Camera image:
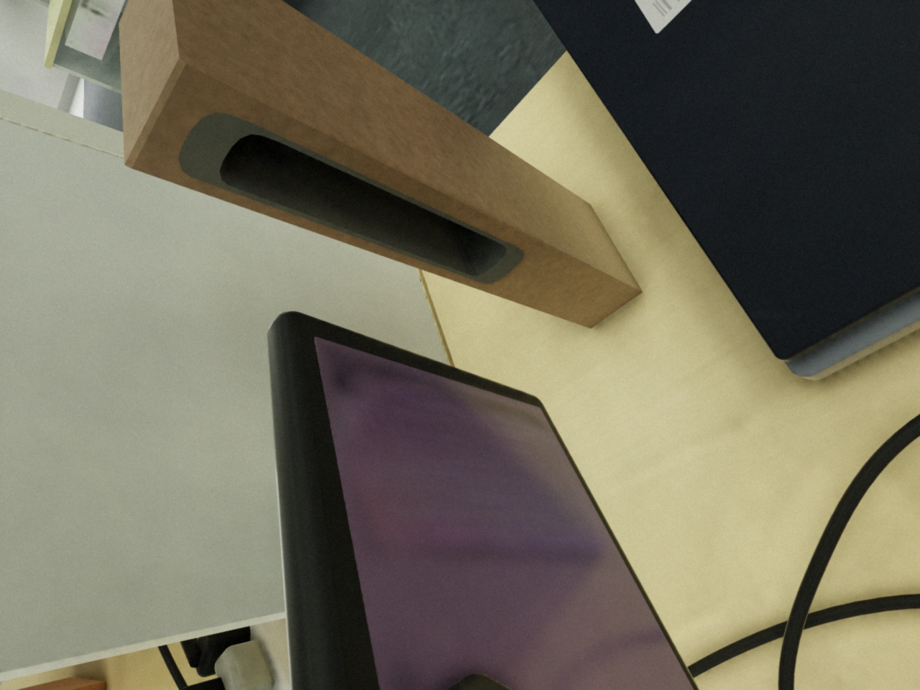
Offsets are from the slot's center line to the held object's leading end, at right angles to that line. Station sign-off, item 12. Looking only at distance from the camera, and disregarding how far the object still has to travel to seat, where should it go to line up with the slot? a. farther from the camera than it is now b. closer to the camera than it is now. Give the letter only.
b

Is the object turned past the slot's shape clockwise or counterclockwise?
counterclockwise

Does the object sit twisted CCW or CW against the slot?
It sits twisted 1.5° CCW.

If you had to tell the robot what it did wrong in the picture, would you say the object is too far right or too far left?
I'd say it's too far left.

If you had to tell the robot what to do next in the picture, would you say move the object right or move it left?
I'd say move it right.

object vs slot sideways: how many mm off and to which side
4.4 mm, left

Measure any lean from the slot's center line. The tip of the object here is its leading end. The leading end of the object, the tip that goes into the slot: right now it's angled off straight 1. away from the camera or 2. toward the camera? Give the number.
1
